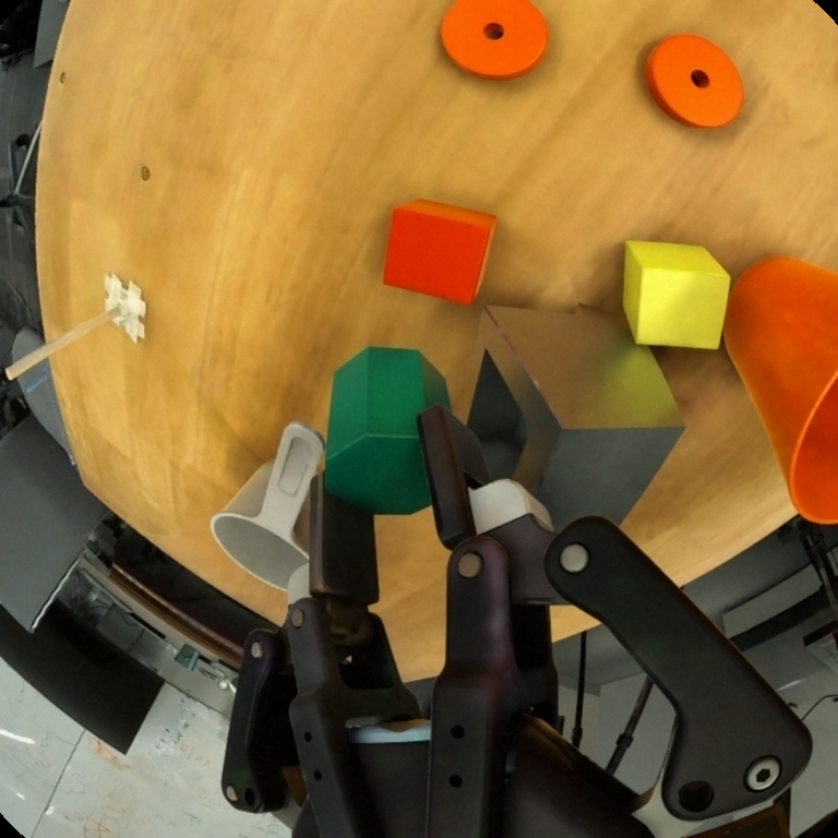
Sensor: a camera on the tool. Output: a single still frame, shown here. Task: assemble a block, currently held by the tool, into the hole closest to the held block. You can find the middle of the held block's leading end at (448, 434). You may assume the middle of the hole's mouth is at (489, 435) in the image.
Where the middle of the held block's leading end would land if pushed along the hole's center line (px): (487, 433)
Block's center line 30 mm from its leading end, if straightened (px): (352, 435)
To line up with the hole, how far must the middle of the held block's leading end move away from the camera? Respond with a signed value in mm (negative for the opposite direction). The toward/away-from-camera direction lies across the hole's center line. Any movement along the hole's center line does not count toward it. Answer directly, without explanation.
-2
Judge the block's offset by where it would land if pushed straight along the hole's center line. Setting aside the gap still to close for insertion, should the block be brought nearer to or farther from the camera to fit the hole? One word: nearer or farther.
nearer
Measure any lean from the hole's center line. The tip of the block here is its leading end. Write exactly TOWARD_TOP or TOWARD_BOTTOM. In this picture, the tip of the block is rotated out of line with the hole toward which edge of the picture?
TOWARD_BOTTOM
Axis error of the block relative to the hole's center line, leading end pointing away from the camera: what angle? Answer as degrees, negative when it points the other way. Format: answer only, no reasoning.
-1
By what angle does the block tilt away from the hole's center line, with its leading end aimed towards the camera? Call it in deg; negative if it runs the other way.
1
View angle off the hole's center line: 69°
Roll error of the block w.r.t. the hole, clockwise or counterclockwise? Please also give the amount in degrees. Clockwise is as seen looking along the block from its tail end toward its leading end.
Clockwise, 5°
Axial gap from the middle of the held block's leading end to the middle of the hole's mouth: 13 mm
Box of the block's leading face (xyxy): [436, 374, 465, 500]
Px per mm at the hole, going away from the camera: 1.1
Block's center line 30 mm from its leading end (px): (352, 429)
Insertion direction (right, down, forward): [0.98, 0.00, 0.19]
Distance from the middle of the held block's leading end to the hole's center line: 2 mm
